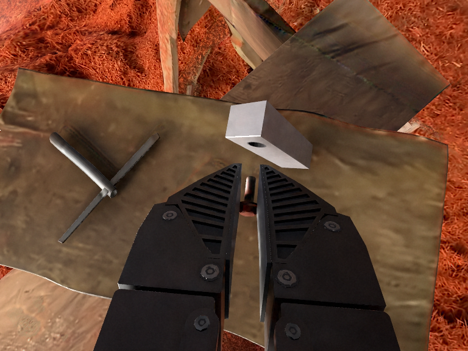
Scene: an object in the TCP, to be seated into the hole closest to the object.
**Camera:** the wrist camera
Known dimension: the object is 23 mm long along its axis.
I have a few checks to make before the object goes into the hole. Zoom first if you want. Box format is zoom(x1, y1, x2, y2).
zoom(200, 120, 310, 230)
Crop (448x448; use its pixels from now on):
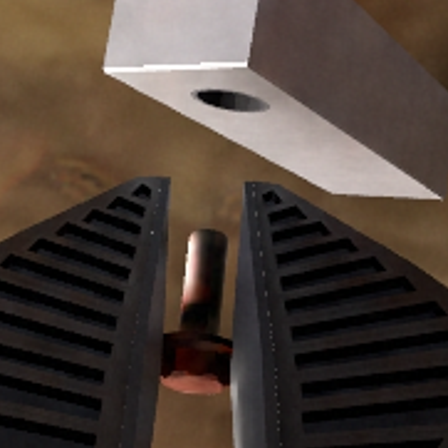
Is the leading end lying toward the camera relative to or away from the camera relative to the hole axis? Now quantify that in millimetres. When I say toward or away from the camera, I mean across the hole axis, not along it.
away, 8.1 mm
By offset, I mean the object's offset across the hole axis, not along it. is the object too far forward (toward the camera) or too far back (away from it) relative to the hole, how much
too far back, 8.1 mm
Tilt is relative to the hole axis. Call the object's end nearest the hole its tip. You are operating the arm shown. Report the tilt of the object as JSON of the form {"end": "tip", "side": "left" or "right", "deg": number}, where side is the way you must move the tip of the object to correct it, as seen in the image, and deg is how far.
{"end": "tip", "side": "right", "deg": 4}
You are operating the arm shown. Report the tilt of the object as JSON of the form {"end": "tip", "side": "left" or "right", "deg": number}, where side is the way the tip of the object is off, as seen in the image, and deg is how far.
{"end": "tip", "side": "left", "deg": 4}
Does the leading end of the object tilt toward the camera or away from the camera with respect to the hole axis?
away
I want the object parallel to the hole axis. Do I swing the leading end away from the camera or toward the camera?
toward
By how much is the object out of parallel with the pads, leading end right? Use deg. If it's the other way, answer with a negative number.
2
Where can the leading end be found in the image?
[209, 235]
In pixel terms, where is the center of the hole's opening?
[230, 101]
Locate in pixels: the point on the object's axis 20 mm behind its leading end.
[198, 368]
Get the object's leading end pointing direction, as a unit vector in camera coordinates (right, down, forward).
[0.11, -0.89, 0.43]
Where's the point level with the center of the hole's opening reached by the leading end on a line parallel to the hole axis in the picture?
[229, 115]
